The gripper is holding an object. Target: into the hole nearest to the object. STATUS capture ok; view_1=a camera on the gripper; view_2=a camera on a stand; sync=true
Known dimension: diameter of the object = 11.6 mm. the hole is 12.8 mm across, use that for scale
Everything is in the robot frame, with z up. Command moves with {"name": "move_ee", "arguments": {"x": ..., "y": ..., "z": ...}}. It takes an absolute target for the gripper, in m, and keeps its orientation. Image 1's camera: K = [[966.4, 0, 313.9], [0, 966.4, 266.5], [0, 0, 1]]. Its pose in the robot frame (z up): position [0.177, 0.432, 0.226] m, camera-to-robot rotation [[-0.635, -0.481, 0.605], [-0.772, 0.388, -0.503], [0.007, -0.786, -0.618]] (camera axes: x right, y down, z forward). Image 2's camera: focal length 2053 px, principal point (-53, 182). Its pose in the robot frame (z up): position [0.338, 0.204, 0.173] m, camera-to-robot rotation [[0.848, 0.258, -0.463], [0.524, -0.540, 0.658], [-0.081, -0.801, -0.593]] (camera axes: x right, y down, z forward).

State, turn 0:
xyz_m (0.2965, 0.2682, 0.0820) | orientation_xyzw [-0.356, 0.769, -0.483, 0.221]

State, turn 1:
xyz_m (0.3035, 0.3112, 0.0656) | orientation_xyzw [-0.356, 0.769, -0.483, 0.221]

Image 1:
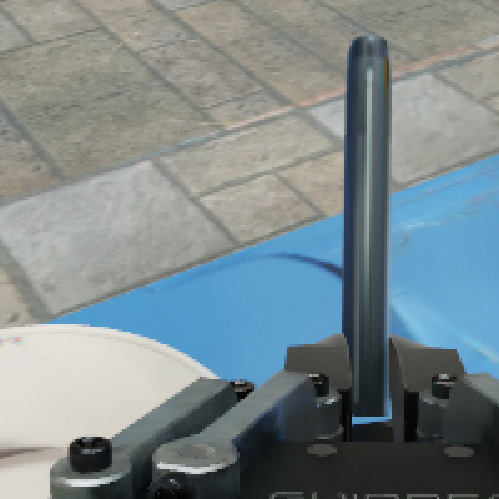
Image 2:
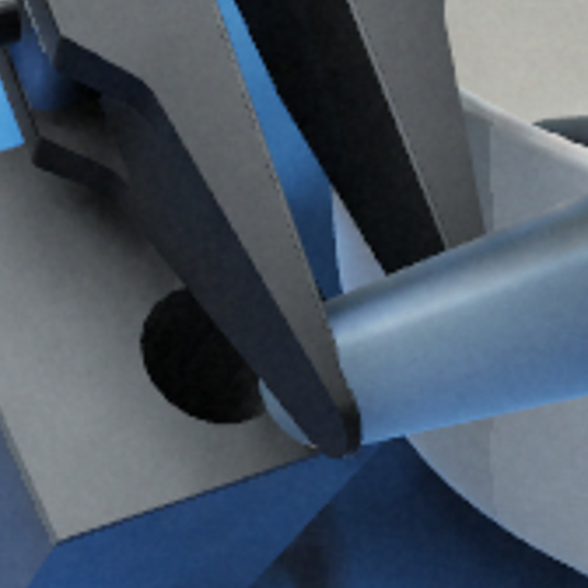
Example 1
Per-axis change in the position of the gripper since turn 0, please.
(0.0070, 0.0430, -0.0164)
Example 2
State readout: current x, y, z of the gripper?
(0.3035, 0.3112, 0.0656)
